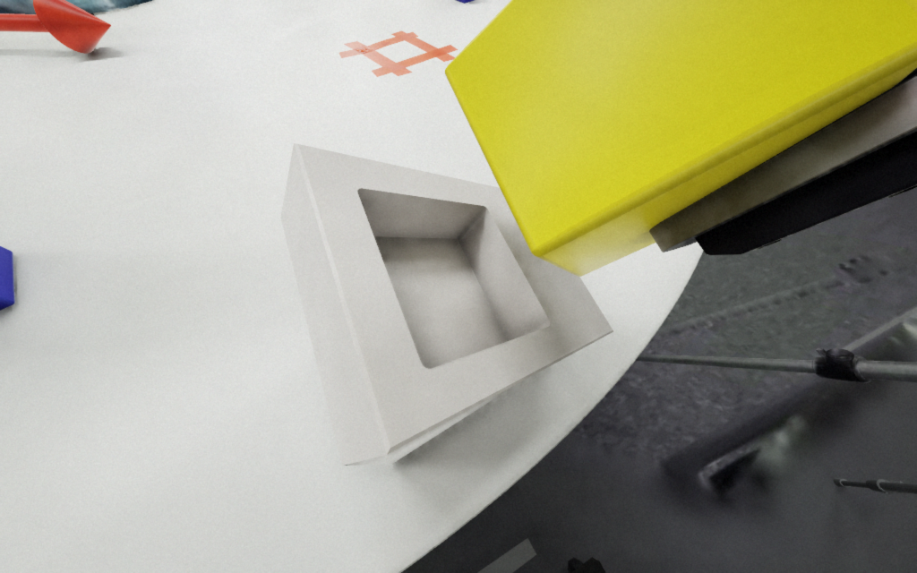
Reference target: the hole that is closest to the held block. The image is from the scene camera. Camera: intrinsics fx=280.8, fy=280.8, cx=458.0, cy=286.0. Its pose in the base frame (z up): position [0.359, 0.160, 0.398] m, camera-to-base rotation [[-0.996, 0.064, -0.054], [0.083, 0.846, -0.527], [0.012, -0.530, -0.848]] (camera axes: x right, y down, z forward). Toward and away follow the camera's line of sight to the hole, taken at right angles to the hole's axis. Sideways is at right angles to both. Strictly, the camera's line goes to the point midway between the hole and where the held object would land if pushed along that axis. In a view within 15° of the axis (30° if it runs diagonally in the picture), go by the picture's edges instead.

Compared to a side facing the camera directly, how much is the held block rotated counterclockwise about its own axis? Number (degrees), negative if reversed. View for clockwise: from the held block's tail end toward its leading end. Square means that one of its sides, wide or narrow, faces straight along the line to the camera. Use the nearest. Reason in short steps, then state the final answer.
Across its leading end, its midline runs from (488, 126) to (562, 271)
Square to the camera, that would run from (474, 111) to (566, 267)
So it's rolled about 27° clockwise
Final answer: -27
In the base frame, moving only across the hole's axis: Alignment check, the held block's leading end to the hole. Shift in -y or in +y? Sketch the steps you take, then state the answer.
Move right ≈ 2.5 mm, along [-0.67, 0.62, -0.41]
Move away from the camera ≈ -13.6 mm, along [-0.52, -0.78, -0.35]
y: 2.5 × 0.62 + -13.6 × -0.78 = 12.2 mm
Final answer: +y
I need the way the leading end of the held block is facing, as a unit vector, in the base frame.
[0.78, 0.06, -0.63]
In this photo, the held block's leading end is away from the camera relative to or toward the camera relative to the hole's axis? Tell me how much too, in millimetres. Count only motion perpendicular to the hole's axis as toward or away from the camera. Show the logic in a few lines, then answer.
Leading end at (522, 193), hole at (464, 263)
Gap along the axis ≈ 21.4 mm
Pushed straight in, it lands at (477, 239)
Its miss has a component of 25.7 px away from the camera
Scale that way ≈ 1.88 px/mm
Offset = 25.7 / 1.88 = 13.7 mm
Final answer: away, 13.7 mm
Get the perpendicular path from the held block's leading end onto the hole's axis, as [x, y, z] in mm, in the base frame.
[5.4, 12.2, 3.7]
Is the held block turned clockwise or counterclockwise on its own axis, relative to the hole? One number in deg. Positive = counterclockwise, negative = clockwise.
0
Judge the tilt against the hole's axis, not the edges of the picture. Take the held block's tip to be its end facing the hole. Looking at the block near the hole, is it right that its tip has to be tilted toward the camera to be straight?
No
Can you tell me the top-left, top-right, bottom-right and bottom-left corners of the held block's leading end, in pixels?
(440, 67), (517, 161), (578, 278), (532, 258)
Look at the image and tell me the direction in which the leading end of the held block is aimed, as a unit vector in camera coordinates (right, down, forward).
[-0.78, 0.44, 0.46]
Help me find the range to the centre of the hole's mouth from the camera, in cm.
8.3 cm
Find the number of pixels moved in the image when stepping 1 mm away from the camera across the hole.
2.1
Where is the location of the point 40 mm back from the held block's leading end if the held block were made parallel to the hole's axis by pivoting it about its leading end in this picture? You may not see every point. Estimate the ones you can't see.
(675, 34)
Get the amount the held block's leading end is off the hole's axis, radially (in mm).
13.9 mm
